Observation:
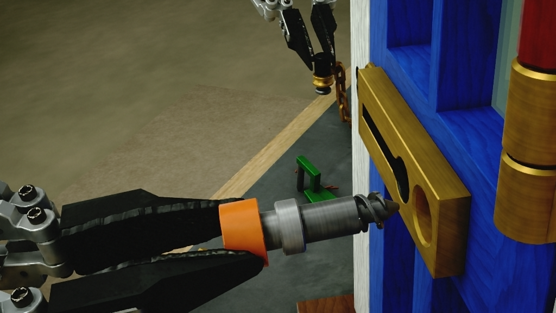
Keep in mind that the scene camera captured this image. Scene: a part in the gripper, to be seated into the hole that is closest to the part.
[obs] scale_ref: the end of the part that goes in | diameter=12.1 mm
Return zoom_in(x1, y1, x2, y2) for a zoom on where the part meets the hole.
zoom_in(220, 83, 450, 313)
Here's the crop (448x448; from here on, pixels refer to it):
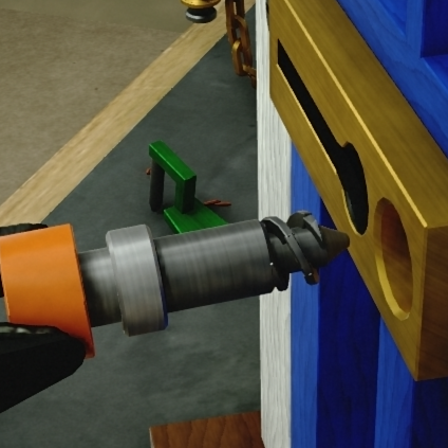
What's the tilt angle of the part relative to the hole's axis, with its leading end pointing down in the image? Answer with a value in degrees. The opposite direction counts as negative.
-3
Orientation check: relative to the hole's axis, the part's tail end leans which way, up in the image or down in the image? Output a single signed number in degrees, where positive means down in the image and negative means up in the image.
3
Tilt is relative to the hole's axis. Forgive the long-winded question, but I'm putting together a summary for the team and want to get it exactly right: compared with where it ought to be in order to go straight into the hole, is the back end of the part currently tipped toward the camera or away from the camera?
Away
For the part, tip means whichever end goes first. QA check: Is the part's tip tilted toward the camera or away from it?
The tip is tilted 2° toward the camera.
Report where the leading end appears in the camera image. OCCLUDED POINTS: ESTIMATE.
[348, 239]
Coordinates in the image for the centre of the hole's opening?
[394, 258]
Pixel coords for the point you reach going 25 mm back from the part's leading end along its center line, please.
[196, 268]
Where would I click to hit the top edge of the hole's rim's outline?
[385, 202]
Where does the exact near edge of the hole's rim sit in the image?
[411, 256]
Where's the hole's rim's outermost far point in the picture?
[379, 259]
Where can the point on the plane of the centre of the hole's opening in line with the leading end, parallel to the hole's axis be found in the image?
[390, 233]
